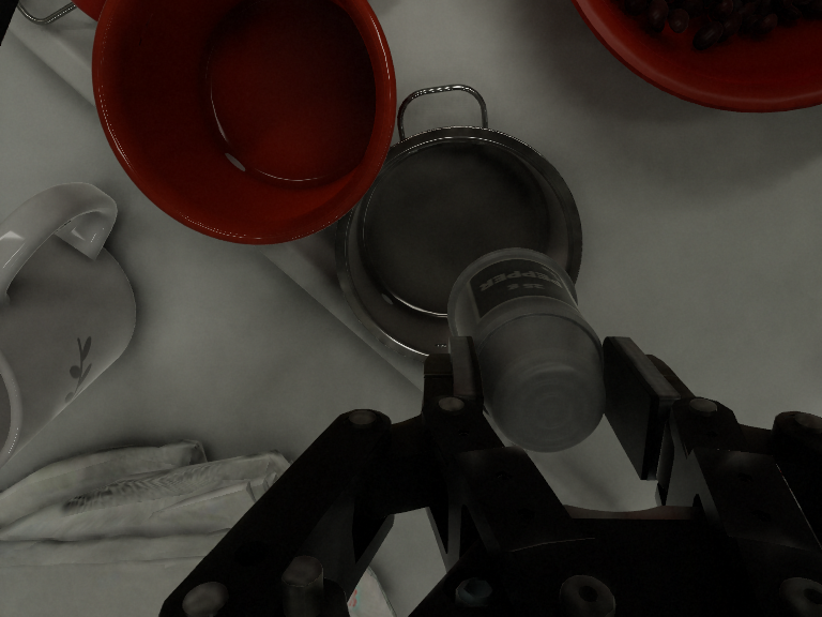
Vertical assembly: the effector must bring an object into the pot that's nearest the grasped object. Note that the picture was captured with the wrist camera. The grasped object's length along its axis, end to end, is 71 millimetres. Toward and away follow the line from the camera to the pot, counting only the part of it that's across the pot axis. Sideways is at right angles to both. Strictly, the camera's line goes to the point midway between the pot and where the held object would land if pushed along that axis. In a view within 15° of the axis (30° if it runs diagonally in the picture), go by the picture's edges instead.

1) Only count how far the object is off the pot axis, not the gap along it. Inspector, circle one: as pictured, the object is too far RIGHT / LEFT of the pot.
Right
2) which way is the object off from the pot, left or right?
right
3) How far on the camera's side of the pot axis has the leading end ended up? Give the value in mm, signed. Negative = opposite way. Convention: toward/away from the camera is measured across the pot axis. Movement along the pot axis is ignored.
-17.8
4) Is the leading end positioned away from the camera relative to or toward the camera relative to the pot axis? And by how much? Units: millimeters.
17.8 mm away
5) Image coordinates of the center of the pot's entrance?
(458, 255)
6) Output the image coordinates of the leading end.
(511, 309)
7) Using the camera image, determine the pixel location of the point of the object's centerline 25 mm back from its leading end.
(522, 336)
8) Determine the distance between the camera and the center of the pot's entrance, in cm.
23.9 cm
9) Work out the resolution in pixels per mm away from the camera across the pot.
2.4
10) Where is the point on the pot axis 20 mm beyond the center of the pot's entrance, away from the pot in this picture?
(462, 269)
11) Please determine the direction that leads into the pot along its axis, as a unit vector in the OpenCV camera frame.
[0.01, -0.35, 0.94]
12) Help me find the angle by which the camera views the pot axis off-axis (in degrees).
16
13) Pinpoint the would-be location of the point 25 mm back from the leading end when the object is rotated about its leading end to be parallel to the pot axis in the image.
(523, 336)
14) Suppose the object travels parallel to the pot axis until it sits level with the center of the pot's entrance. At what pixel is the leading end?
(500, 284)
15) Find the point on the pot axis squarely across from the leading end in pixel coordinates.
(463, 276)
